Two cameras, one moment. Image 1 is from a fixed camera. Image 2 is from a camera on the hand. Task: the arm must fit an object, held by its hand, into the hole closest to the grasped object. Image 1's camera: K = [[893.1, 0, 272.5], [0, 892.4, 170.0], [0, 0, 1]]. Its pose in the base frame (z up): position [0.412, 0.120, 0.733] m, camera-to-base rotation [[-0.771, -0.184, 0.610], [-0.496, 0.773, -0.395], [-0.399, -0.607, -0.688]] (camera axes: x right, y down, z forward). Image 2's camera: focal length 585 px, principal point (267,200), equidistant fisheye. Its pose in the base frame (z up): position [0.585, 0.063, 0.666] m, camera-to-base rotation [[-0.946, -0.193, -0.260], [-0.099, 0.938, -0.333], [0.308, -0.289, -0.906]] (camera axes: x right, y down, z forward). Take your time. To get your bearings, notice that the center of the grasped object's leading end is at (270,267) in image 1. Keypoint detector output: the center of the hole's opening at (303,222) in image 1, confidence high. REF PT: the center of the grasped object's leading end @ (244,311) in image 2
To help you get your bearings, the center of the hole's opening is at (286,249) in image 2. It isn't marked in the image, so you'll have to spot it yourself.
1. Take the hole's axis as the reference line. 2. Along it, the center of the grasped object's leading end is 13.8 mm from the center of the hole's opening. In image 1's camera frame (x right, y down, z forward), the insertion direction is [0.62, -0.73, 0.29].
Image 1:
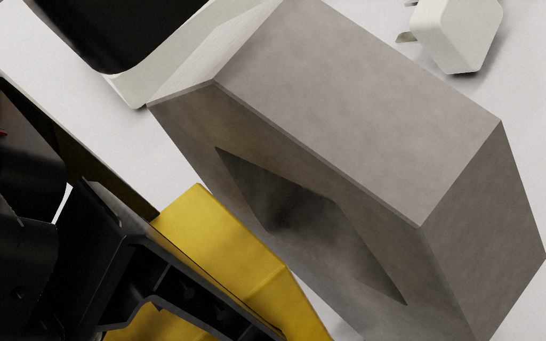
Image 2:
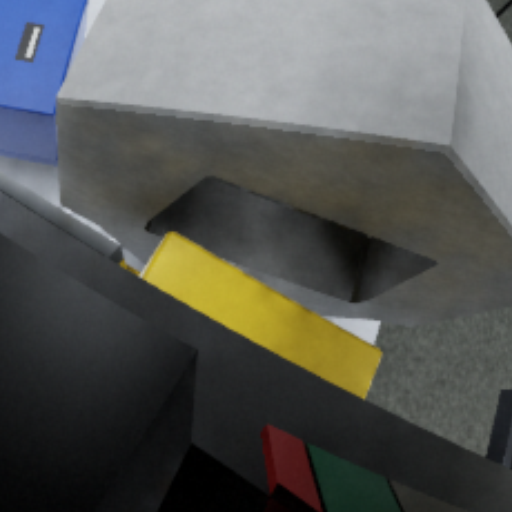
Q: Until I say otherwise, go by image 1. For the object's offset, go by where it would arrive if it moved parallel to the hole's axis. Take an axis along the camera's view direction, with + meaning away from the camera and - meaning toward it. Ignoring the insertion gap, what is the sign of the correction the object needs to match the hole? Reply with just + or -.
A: -
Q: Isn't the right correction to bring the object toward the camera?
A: Yes
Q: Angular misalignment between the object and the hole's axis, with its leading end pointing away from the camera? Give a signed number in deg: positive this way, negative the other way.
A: -5.2
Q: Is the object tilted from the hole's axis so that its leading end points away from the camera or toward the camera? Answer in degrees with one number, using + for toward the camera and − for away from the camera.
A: 5.2
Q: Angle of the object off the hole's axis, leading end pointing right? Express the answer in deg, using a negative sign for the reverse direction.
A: 10.5
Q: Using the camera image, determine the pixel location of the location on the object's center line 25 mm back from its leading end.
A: (198,328)
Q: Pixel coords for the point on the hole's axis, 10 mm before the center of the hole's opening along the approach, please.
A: (280,250)
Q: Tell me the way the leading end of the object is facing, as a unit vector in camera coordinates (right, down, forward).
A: [0.76, -0.63, 0.19]
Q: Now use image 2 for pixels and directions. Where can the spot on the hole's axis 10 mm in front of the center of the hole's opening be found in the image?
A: (274,296)
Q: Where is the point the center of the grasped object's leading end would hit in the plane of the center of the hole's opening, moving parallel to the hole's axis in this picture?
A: (262,249)
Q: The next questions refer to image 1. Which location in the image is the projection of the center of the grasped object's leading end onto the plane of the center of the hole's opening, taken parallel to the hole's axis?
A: (301,228)
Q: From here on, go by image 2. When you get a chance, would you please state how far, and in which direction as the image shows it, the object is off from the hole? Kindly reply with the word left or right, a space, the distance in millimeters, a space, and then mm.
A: left 4.9 mm
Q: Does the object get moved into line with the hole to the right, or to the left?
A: right
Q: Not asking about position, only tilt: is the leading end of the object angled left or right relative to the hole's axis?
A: right
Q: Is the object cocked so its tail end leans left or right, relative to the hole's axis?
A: left
